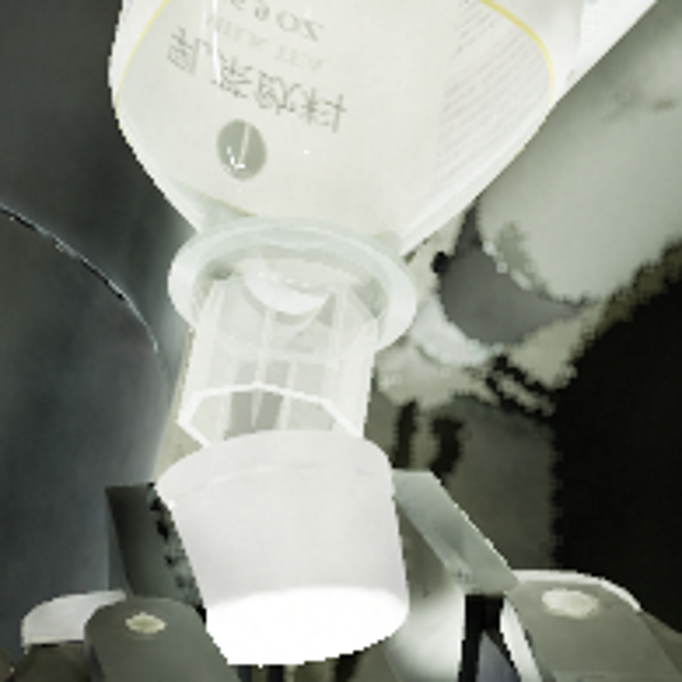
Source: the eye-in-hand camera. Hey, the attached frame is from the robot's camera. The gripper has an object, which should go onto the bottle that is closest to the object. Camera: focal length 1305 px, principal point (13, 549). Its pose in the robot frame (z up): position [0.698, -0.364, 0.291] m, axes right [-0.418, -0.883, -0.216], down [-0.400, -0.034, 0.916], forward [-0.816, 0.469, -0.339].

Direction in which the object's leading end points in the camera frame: [-0.04, -0.92, 0.39]
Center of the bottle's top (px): (267, 429)

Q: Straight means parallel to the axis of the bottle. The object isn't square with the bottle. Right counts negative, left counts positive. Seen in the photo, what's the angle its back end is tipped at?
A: -15°

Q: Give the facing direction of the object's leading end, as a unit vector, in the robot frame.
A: [0.07, 0.25, -0.96]
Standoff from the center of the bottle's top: 0.87 cm

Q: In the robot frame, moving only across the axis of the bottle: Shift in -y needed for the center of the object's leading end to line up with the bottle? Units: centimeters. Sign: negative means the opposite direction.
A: -0.21
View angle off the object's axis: 65°
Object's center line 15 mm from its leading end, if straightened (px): (251, 593)
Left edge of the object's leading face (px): (153, 492)

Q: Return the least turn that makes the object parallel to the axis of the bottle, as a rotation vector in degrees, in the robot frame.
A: [-15, 4, 0]

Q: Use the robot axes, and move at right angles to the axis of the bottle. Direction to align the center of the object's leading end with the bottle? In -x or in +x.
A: -x
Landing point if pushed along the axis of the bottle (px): (280, 421)

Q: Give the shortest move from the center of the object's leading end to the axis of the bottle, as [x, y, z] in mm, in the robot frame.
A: [-2.0, 2.1, 0.0]
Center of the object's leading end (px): (269, 482)
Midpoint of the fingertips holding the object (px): (262, 549)
